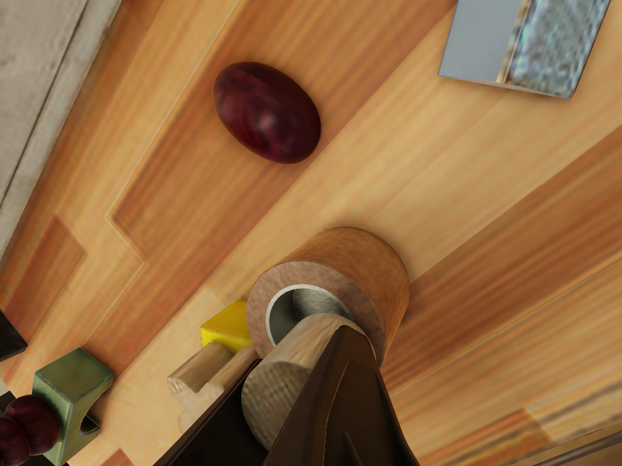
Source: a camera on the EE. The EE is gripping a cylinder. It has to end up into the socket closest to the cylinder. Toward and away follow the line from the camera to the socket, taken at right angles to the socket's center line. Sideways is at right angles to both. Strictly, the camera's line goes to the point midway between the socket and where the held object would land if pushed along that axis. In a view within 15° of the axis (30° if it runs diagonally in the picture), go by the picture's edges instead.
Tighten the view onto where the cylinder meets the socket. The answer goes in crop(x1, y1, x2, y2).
crop(210, 196, 480, 466)
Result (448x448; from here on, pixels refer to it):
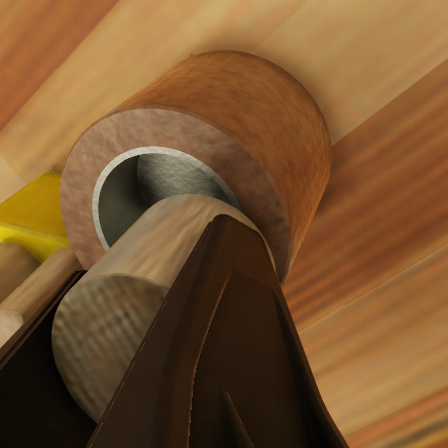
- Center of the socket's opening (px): (166, 225)
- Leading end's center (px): (201, 264)
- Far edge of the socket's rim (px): (131, 273)
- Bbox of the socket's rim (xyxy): [98, 153, 240, 293]
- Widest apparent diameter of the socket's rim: 157 px
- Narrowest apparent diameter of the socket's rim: 124 px
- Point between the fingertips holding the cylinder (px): (158, 254)
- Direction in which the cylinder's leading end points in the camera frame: [0.36, -0.20, 0.91]
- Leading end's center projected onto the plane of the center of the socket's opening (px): (207, 255)
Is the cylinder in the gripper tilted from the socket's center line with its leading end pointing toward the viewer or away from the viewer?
Away
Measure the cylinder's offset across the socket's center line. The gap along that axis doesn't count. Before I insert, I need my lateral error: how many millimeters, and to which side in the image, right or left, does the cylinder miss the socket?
9.6 mm, right
